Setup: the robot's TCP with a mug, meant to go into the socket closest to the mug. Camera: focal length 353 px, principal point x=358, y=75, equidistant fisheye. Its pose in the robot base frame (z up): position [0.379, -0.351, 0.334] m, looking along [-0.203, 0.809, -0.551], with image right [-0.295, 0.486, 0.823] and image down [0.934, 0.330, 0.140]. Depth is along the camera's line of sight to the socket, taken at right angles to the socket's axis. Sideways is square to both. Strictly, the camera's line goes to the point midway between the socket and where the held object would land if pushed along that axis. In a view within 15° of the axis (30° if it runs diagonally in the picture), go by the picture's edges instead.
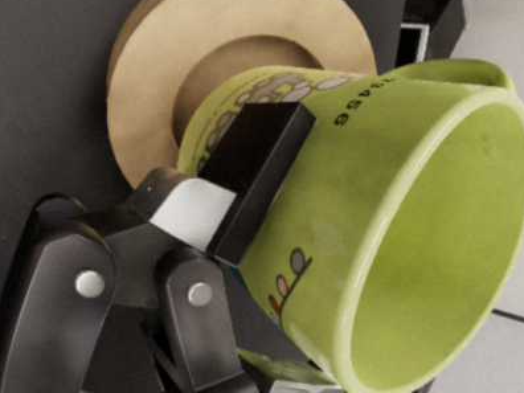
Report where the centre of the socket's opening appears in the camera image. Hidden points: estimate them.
x=257, y=119
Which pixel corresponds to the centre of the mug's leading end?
x=271, y=164
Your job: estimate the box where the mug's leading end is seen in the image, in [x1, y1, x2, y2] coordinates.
[177, 66, 345, 250]
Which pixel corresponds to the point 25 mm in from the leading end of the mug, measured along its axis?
x=304, y=182
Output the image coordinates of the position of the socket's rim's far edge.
x=294, y=172
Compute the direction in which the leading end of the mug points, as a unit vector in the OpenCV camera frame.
[-0.68, -0.08, 0.73]
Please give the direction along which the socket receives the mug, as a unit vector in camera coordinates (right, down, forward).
[-0.55, -0.32, 0.77]
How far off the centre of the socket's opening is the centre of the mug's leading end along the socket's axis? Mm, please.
31.8 mm
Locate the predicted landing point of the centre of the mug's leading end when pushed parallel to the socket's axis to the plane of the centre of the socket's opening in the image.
x=249, y=130
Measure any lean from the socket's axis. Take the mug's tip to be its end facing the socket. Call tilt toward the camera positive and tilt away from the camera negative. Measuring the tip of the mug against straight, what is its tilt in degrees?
-7.3°
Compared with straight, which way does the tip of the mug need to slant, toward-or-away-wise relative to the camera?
Toward the camera
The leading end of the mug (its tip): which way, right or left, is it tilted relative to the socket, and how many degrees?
Left, 14.5°
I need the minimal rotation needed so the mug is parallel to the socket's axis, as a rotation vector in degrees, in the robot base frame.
[2, 16, 4]
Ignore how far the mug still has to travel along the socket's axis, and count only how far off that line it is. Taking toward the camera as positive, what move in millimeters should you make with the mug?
2.6 mm
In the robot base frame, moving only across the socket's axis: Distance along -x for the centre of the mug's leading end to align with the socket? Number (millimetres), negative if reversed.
6.5
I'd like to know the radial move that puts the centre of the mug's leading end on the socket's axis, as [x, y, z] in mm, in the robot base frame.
[-6.5, 0.6, 2.3]
